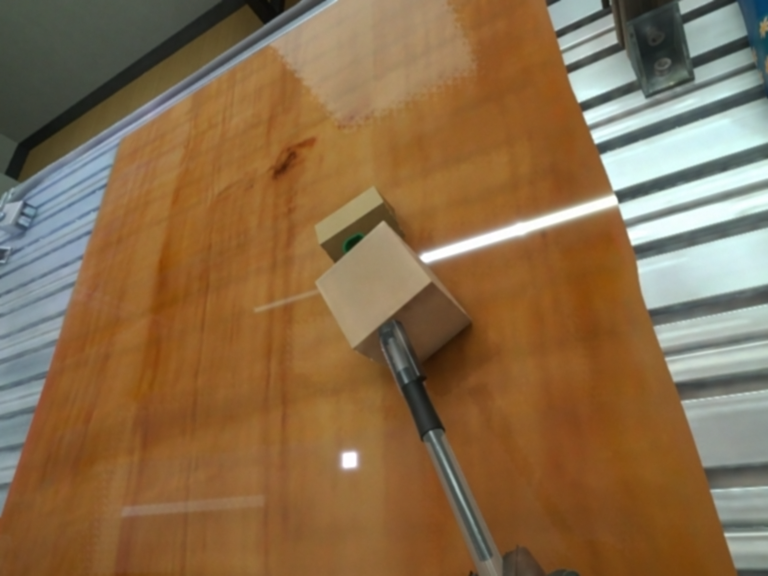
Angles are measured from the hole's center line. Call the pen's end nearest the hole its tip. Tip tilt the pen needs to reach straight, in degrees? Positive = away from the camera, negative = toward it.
+11°
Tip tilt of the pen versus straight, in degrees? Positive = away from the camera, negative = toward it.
-11°
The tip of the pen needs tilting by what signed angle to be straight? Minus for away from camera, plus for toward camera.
-11°
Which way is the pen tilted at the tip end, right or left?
Left
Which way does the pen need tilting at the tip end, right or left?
Right
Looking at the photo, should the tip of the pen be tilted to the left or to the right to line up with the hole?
To the right.
